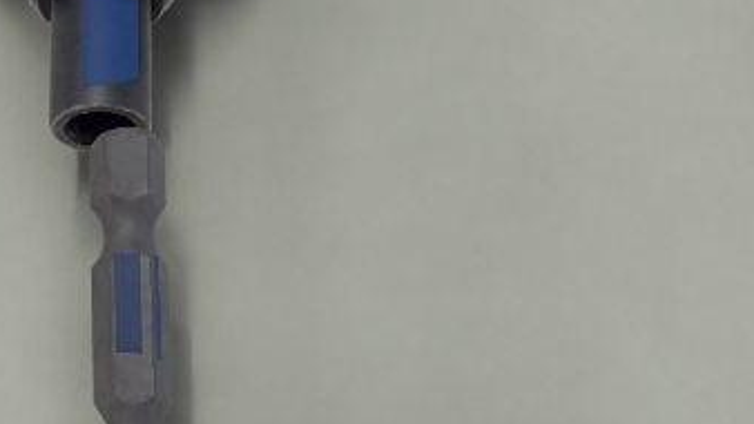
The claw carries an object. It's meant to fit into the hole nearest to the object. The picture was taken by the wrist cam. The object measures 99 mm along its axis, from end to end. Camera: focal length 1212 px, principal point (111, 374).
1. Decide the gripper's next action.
Swing the object's rear end 4° toward the viewer, pivoting on its leading end. Move the object 2.5 mm to the left and 7.1 mm away from the viewer. Then slide it straight in.
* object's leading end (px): (126, 138)
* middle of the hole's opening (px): (100, 129)
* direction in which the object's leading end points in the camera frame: [-0.02, -0.98, 0.21]
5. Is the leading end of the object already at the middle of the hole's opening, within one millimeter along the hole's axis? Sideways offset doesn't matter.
no
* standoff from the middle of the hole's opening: 4.6 mm
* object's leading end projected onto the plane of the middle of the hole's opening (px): (126, 94)
